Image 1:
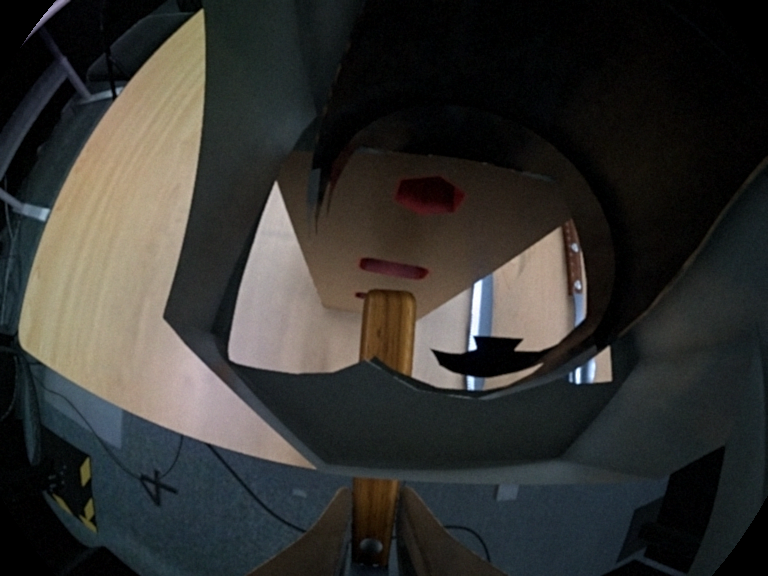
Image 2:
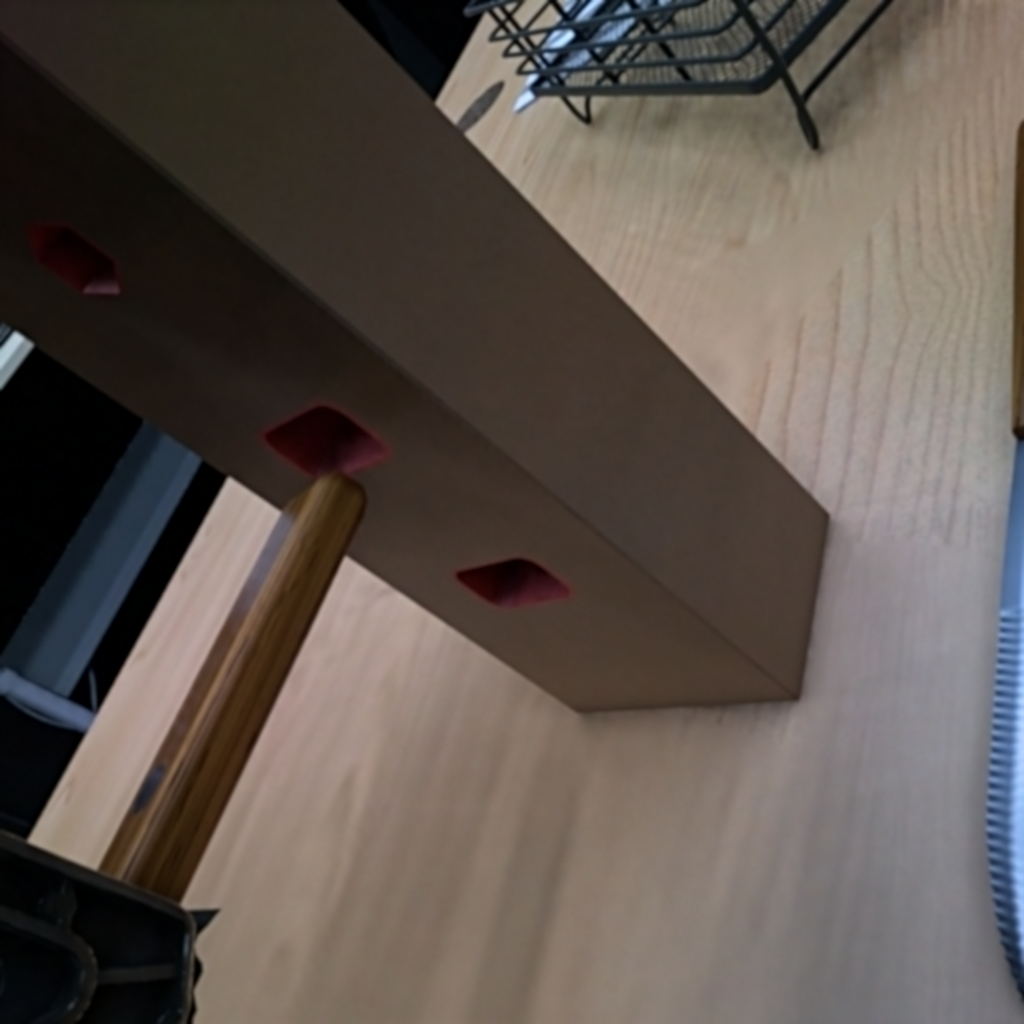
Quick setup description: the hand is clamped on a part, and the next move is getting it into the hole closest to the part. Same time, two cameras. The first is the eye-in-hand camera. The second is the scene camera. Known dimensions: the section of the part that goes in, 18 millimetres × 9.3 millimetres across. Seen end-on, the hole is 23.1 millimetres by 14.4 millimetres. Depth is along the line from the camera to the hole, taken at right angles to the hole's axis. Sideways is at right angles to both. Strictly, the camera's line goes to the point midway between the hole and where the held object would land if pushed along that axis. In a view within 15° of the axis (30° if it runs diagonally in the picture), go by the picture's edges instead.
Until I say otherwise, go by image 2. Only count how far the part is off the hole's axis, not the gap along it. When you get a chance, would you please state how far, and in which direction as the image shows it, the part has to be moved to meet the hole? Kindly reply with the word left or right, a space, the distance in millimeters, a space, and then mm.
left 5 mm
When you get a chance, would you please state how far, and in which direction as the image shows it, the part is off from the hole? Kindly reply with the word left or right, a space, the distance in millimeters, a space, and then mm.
right 5 mm
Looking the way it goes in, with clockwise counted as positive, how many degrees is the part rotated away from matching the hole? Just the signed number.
-7
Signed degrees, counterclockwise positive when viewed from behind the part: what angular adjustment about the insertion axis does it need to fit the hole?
-7
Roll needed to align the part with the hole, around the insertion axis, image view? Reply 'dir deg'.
cw 7
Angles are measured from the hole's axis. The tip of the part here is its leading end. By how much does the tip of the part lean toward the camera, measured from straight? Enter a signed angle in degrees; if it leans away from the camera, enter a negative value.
-4°
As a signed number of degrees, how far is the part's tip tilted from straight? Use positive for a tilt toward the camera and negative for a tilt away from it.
-4°
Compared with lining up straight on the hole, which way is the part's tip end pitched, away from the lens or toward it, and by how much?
Away from the lens, 4°
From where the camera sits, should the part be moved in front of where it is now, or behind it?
in front
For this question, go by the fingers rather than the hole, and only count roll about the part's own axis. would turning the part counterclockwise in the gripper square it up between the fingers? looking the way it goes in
no
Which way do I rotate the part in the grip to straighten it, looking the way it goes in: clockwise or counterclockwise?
clockwise
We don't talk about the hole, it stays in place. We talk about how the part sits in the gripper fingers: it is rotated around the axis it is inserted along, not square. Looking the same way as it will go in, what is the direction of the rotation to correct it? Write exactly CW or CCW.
CW
